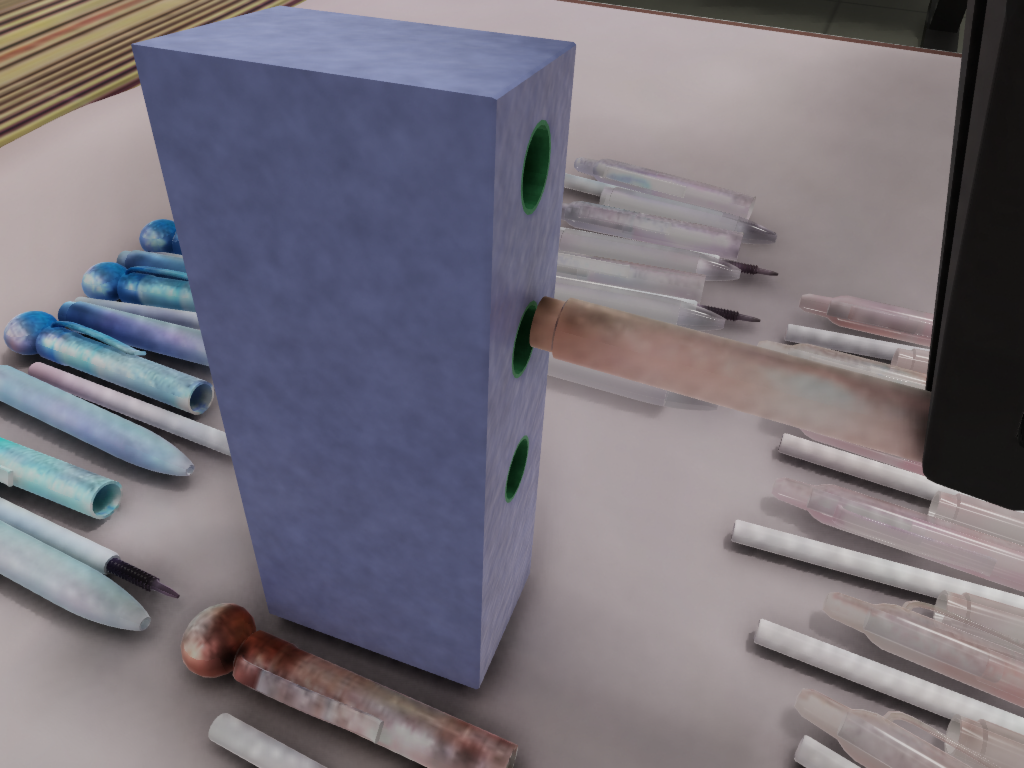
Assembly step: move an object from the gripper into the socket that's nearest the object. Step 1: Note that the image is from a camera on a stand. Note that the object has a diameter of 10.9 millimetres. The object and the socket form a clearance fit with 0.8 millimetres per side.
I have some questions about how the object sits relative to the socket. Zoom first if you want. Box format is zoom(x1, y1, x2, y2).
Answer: zoom(410, 130, 790, 510)
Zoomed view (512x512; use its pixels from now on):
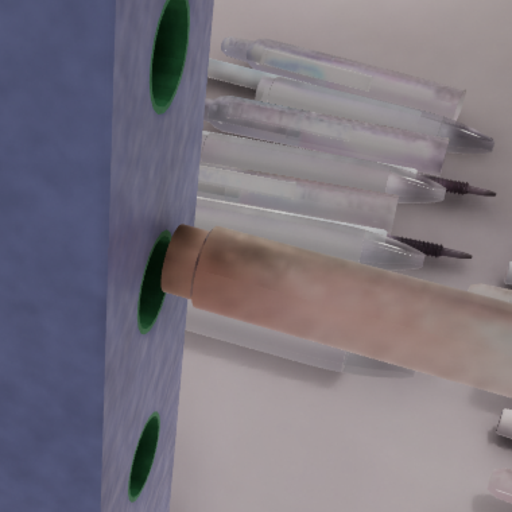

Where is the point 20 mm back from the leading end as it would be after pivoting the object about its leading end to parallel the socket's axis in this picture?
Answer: [325, 292]

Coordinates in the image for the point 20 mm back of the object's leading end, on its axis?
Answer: [323, 299]

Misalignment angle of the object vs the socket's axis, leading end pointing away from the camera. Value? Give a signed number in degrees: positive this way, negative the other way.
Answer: -0.2

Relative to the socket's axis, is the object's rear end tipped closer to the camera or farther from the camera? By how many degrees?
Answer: 0.2 degrees farther

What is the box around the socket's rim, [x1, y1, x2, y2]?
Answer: [139, 235, 171, 328]

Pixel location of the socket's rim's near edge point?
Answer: [143, 280]

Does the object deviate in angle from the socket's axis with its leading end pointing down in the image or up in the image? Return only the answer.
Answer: Up

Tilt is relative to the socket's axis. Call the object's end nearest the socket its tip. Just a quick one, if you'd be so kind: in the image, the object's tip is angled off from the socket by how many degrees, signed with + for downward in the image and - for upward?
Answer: -2.4°

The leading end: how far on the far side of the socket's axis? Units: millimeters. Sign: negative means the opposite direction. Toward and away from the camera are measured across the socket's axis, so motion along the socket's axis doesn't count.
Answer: -1

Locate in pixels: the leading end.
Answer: [173, 258]

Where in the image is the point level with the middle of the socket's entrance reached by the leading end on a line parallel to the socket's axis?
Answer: [160, 255]

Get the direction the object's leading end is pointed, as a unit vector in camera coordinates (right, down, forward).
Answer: [-0.93, -0.28, 0.25]

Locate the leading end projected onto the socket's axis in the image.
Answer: [168, 285]

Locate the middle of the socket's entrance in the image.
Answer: [155, 282]

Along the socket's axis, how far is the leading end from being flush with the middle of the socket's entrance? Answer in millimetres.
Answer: 2 mm
